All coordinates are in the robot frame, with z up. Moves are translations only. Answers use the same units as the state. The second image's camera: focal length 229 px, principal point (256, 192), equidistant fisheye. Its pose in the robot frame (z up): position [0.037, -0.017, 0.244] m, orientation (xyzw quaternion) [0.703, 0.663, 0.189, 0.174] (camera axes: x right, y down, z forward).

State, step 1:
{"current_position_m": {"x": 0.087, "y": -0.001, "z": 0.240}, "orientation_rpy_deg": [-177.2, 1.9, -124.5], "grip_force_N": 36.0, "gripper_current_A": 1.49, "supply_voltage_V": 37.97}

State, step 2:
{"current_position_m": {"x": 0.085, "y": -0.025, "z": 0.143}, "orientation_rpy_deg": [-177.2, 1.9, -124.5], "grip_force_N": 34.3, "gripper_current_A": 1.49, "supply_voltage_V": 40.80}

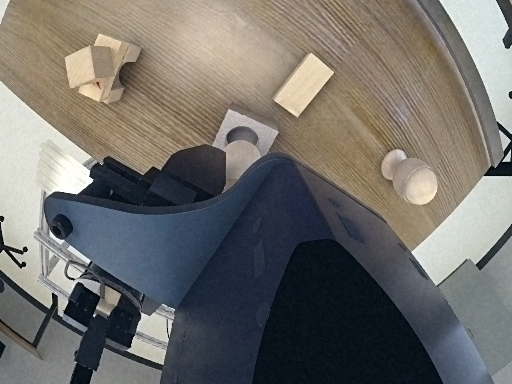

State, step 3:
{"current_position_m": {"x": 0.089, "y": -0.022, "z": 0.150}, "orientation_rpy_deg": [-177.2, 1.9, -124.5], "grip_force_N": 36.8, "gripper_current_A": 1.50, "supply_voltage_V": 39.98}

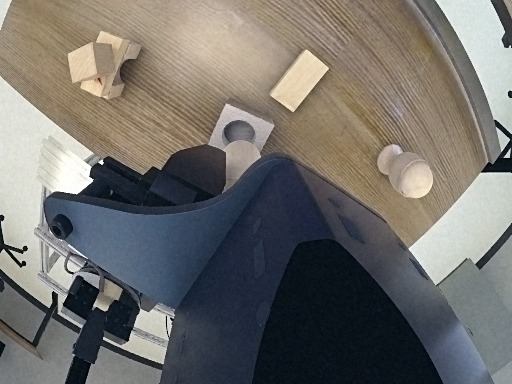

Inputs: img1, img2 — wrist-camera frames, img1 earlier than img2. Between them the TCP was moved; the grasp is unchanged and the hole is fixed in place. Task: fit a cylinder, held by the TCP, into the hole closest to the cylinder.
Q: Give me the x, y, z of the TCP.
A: {"x": 0.089, "y": -0.022, "z": 0.150}
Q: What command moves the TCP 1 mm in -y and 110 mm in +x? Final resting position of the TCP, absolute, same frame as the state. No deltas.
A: {"x": 0.199, "y": -0.023, "z": 0.150}
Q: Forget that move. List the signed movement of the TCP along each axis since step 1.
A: {"x": 0.002, "y": -0.021, "z": -0.090}
